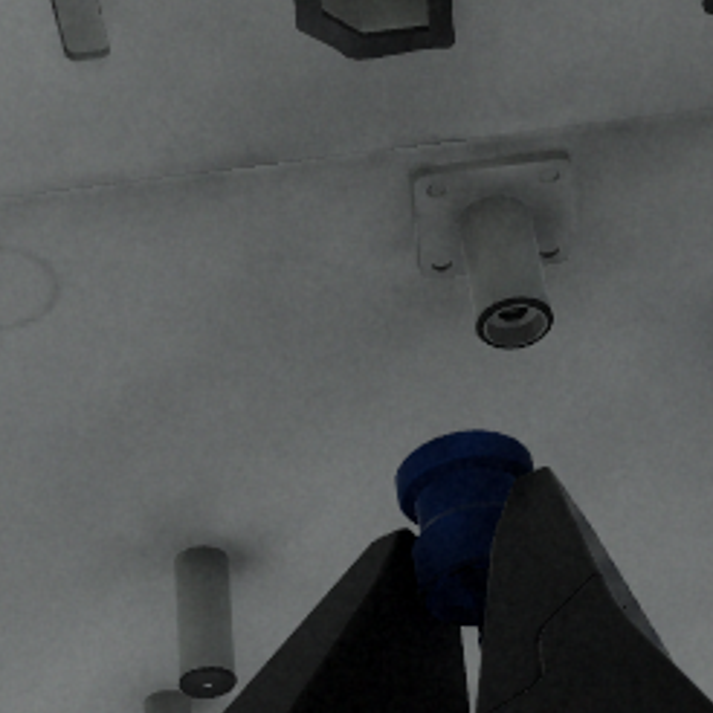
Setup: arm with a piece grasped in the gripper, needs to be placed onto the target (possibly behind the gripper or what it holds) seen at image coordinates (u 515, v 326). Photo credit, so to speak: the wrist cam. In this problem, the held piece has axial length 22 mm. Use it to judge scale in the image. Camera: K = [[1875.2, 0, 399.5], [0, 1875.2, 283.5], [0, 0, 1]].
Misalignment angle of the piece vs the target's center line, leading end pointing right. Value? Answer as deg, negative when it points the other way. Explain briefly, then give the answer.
Leading end at (462, 468)
10 mm back along its center line: (478, 550)
If it were straight, that would be at (476, 549)
The difference has a component of 2.2 px right
At about 9.97 px/mm, that's 2.2 / 9.97 = 0.2 mm
Its back end leans asin(0.2 / 10) = 1° that way, so its leading end points left
Answer: -1

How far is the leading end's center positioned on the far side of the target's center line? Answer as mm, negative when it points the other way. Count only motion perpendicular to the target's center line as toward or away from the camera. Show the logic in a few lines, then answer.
Leading end at (462, 468), target at (515, 326)
Gap along the axis ≈ 14.5 mm
Pushed straight on, it lands at (444, 359)
Its miss has a component of 20.0 px away from the camera
Scale that way ≈ 5.73 px/mm
Offset = 20.0 / 5.73 = 3.5 mm
Answer: 3.5
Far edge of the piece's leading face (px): (470, 505)
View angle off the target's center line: 52°
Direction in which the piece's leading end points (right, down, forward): [-0.14, -0.76, 0.64]
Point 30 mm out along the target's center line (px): (563, 564)
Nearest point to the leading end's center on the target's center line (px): (537, 435)
